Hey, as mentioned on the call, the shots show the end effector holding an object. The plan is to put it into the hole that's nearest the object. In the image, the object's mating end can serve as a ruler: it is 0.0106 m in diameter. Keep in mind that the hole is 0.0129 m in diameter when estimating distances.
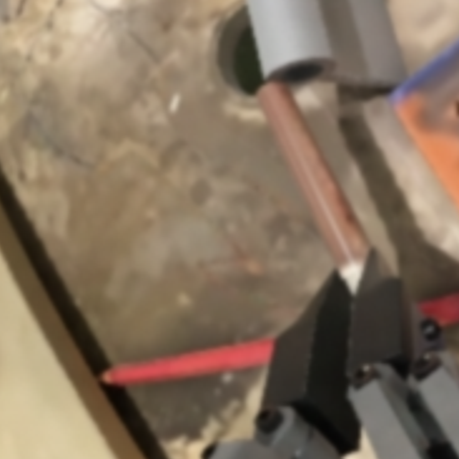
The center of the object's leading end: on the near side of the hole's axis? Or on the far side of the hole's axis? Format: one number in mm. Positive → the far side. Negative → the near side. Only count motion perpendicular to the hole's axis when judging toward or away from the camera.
0.0
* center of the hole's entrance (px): [301, 73]
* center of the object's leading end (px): [269, 87]
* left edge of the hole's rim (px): [279, 78]
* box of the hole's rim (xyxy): [279, 63, 323, 82]
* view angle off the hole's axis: 70°
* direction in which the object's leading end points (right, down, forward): [-0.44, -0.84, 0.33]
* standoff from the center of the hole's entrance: 2.0 mm
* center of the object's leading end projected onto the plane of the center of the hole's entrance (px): [268, 81]
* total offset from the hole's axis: 9.8 mm
